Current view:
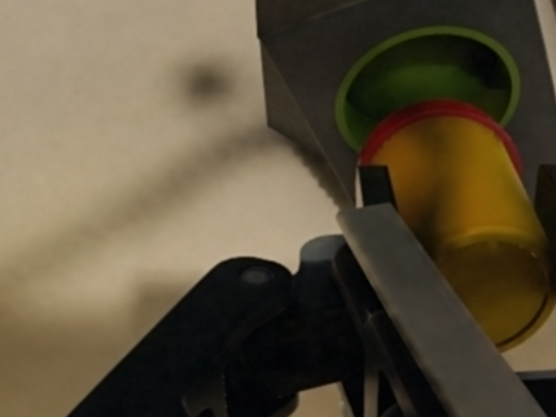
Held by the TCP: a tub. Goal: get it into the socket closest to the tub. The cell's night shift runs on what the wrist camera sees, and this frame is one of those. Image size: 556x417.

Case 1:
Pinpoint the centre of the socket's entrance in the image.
[429, 103]
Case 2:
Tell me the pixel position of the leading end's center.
[433, 168]
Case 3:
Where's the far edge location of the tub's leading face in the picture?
[451, 229]
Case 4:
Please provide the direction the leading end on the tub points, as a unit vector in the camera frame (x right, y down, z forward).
[-0.07, -0.48, 0.88]
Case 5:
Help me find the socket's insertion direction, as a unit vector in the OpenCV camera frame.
[-0.12, -0.72, 0.69]
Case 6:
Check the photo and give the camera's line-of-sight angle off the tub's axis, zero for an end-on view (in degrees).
31 degrees
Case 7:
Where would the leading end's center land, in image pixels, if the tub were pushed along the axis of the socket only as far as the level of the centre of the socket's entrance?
[427, 146]
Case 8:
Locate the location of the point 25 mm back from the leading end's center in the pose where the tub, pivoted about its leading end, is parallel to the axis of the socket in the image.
[453, 241]
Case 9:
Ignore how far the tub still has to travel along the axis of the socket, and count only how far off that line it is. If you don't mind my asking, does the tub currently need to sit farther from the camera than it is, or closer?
closer
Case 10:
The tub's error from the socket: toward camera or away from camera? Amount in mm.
Away from camera, 16 mm.
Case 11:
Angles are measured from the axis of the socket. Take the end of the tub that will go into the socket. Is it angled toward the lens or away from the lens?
Away from the lens
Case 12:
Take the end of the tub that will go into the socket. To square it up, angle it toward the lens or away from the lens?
Toward the lens
